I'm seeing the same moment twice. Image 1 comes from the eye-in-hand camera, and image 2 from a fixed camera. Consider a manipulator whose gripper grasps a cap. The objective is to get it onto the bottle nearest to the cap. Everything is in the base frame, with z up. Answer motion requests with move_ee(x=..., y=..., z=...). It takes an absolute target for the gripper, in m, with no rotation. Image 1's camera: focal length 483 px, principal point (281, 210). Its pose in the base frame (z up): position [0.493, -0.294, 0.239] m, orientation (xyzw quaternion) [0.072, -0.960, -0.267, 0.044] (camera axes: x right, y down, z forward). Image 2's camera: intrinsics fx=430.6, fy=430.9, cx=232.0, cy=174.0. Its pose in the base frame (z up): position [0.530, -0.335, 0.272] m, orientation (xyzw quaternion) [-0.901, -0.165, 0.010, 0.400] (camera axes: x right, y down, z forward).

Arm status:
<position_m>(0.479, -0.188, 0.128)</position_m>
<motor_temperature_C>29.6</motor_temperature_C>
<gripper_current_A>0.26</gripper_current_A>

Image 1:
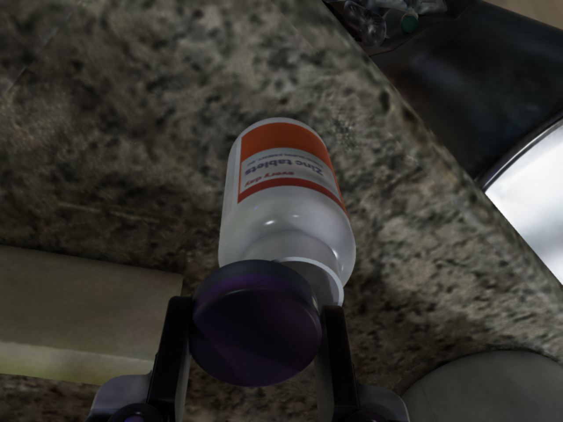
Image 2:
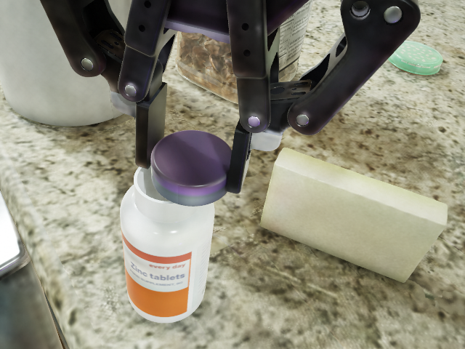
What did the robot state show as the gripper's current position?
(0.479, -0.188, 0.128)
